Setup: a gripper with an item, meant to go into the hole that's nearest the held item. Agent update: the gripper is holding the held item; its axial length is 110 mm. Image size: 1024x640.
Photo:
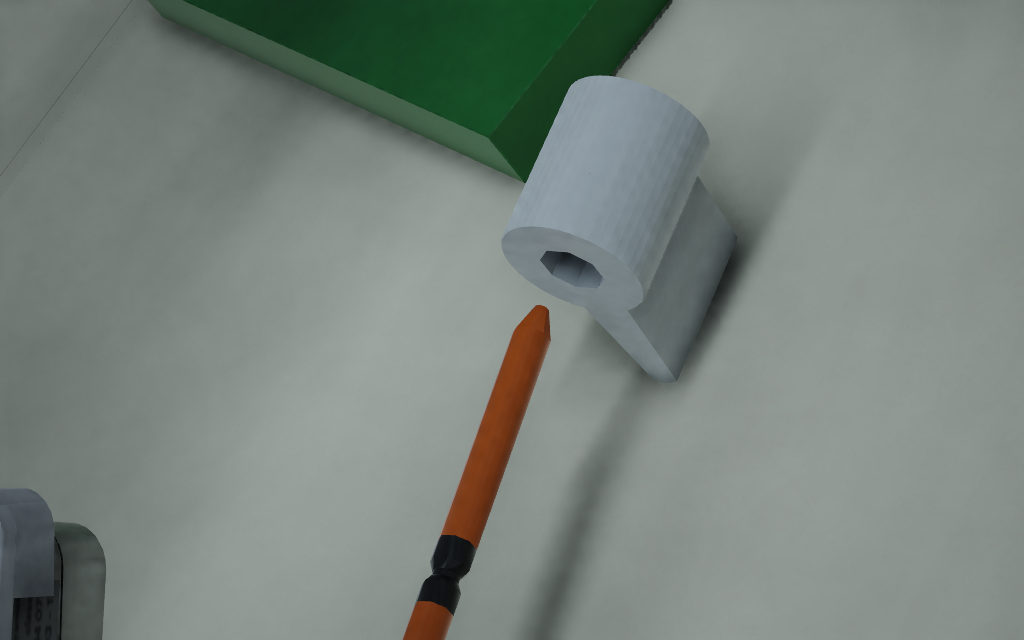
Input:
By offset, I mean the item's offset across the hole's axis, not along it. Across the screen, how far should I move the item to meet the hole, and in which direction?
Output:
2.1 mm to the right
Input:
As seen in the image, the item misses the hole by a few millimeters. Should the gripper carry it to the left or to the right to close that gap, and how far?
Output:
To the right, 2.1 mm
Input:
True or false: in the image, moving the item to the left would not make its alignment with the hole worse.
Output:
False
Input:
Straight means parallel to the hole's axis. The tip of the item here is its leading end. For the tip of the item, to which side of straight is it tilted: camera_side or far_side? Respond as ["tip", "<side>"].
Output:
["tip", "far_side"]
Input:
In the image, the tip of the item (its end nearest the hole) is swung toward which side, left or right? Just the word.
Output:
left
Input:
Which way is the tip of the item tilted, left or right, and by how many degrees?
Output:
Left, 4 degrees
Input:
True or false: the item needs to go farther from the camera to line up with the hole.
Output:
True
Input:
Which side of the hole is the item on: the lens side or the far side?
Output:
the lens side
